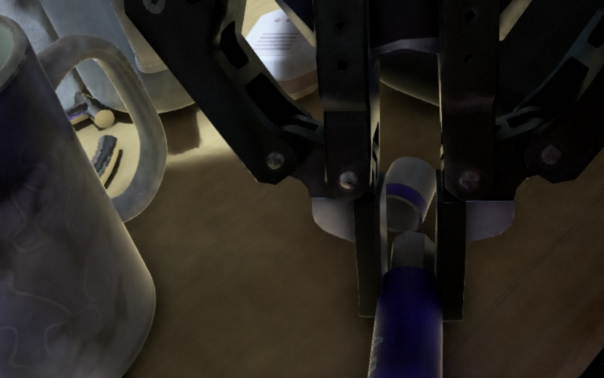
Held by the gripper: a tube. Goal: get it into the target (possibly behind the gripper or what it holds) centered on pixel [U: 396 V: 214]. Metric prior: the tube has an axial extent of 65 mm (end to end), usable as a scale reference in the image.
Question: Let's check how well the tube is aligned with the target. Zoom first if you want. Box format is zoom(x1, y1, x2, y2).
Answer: zoom(310, 148, 540, 378)
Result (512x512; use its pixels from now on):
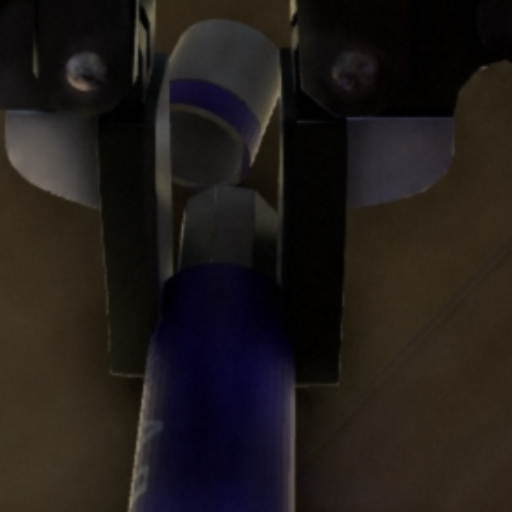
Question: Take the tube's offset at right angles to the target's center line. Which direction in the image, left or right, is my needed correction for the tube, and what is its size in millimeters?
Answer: Left, 9 mm
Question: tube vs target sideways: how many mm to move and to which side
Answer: 9 mm, left
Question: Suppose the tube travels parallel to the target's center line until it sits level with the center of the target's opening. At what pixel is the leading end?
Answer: (249, 170)
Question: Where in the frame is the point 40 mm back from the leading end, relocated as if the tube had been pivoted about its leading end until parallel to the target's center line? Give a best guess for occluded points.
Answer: (131, 460)
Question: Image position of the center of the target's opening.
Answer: (191, 148)
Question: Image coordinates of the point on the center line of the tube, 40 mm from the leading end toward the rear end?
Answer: (213, 450)
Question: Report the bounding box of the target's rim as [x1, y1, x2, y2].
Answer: [143, 110, 241, 184]
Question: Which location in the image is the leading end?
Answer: (229, 220)
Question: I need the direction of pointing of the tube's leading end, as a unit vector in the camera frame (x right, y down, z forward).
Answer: [0.20, -0.58, 0.79]
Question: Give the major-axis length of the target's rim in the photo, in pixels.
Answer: 103 px
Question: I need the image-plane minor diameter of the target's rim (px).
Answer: 66 px
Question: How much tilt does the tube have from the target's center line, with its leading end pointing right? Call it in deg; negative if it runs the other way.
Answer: -11
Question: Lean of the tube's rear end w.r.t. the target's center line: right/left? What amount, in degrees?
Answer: Right, 11°
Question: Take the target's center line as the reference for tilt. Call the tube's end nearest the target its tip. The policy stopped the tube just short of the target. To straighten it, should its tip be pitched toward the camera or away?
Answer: Its tip should be pitched toward the camera.
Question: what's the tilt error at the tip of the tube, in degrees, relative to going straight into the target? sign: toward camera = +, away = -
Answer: -12°
